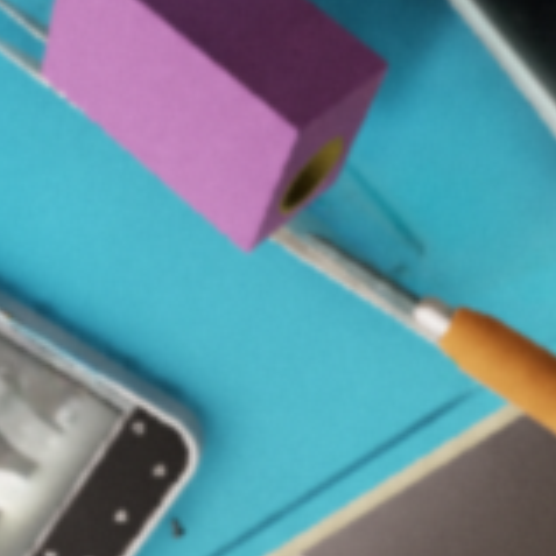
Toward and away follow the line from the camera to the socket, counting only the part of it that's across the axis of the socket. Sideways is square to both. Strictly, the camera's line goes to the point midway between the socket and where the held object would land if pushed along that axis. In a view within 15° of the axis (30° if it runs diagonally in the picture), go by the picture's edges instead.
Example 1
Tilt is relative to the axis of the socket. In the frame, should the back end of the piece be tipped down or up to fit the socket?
down

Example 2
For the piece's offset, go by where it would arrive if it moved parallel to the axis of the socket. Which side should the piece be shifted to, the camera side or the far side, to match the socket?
The far side, 7.4 mm.

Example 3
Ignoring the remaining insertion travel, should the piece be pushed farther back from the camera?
Yes.

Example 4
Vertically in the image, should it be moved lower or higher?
Higher

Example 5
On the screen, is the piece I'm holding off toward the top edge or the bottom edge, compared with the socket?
bottom

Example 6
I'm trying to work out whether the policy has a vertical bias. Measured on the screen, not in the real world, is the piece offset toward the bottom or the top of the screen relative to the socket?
Bottom

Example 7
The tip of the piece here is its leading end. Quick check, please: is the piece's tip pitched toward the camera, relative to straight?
Yes

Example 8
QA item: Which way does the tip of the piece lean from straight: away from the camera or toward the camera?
The tip leans 7.7° toward the camera.

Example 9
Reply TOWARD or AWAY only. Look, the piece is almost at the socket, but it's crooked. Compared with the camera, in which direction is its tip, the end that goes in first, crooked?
TOWARD
